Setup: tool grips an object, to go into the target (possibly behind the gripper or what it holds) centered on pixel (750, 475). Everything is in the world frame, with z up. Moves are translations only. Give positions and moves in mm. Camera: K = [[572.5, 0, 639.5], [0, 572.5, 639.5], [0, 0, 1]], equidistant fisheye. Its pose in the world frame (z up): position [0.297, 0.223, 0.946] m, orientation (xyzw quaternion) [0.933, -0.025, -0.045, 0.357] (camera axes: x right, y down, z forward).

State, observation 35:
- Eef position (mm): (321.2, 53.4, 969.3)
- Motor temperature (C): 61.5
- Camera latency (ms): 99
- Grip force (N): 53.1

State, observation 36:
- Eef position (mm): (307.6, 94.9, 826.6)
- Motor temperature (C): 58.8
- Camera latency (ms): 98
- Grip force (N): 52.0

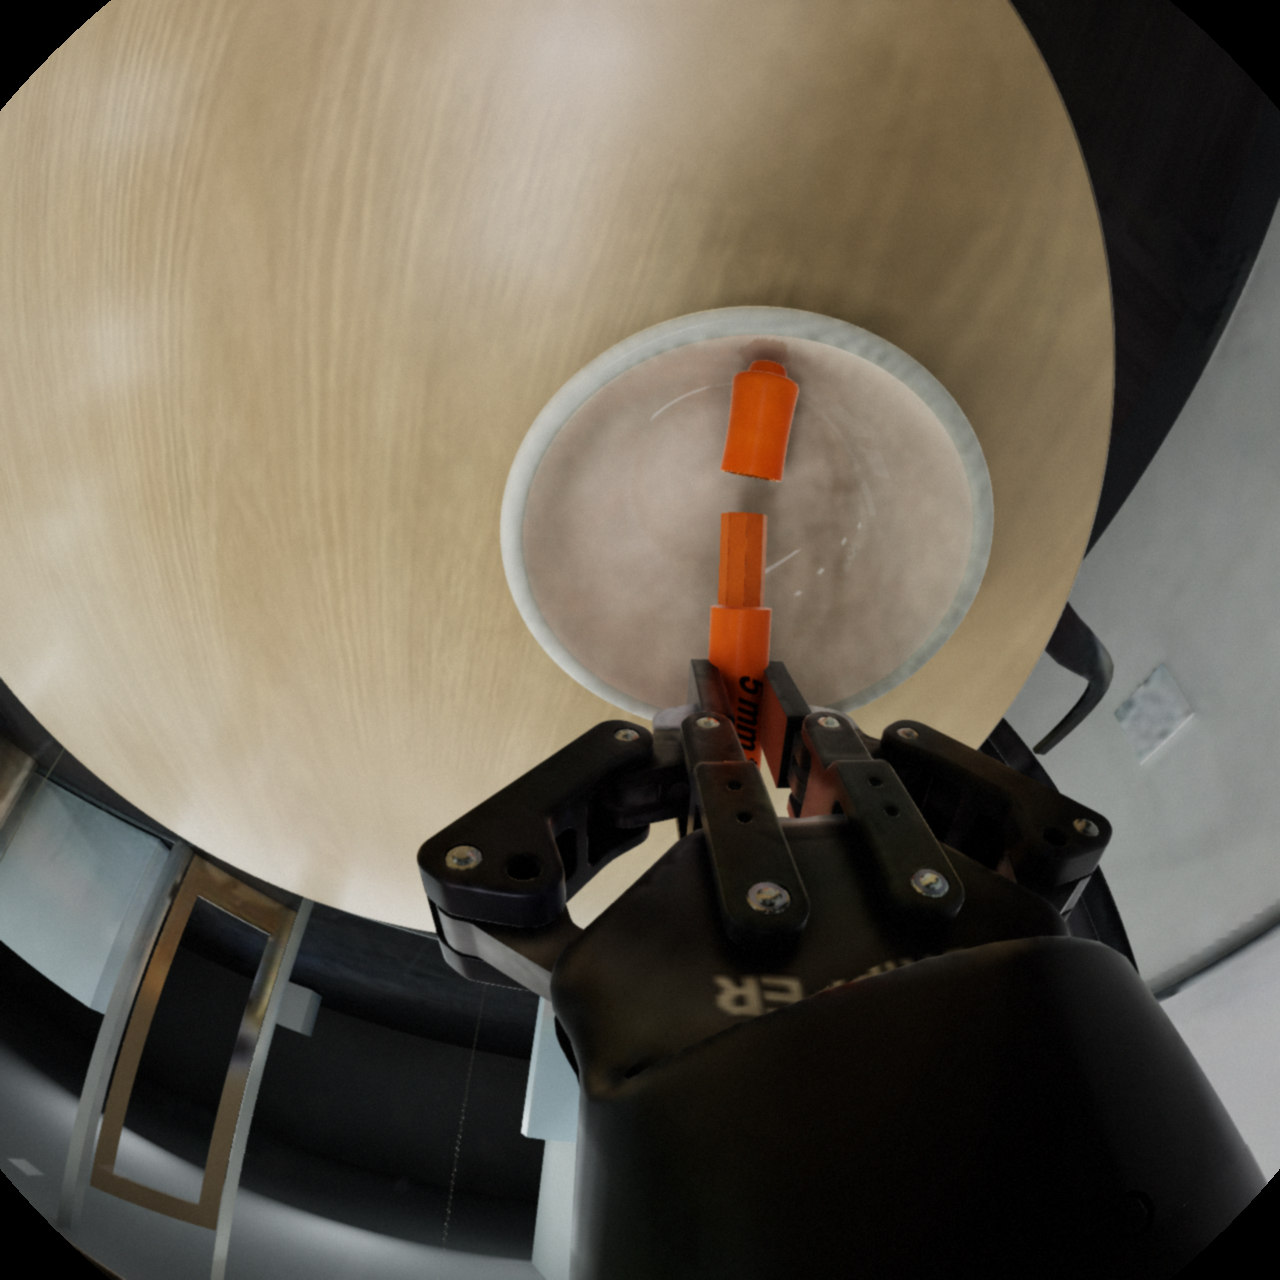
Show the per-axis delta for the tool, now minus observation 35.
(-13.6, 41.5, -142.7)
